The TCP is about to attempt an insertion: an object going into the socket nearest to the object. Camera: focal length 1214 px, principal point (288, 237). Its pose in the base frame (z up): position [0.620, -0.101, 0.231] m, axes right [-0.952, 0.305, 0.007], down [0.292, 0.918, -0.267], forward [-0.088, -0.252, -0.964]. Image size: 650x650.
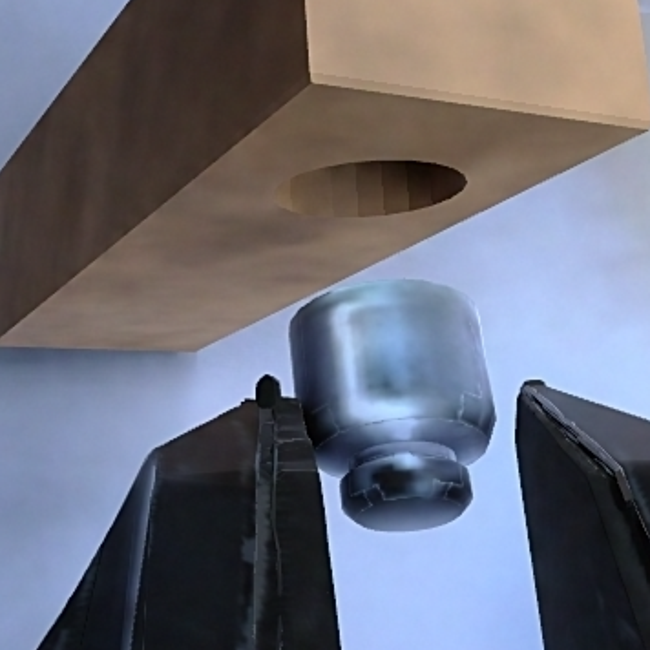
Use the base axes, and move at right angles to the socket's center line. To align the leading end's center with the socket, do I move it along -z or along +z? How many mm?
+z, 2.3 mm
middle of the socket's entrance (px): (369, 190)

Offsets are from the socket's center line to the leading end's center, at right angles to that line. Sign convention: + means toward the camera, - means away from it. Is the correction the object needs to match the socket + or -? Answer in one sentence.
The correction is +.

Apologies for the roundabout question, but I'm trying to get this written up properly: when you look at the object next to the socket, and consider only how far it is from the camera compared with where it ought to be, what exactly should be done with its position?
Move it closer to the camera
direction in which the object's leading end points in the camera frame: [-0.07, -0.84, 0.53]

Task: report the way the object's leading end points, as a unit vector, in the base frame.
[-0.22, -0.93, -0.29]

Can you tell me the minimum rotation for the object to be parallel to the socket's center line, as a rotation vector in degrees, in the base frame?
[-16, 4, -1]
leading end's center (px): (383, 323)

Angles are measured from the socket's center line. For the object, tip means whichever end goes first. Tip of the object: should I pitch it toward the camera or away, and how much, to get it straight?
Toward, 17°

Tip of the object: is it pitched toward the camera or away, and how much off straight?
Away, 17°
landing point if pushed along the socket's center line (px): (373, 197)
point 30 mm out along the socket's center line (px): (394, 522)
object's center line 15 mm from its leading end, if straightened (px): (396, 489)
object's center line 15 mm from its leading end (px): (403, 478)
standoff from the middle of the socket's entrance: 12.1 mm

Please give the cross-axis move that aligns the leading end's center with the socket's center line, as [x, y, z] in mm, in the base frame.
[0.5, -0.1, 2.3]

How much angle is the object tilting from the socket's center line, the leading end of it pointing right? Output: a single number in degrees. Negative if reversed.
-3

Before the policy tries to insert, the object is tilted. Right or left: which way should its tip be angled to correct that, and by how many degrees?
Right, 3 degrees
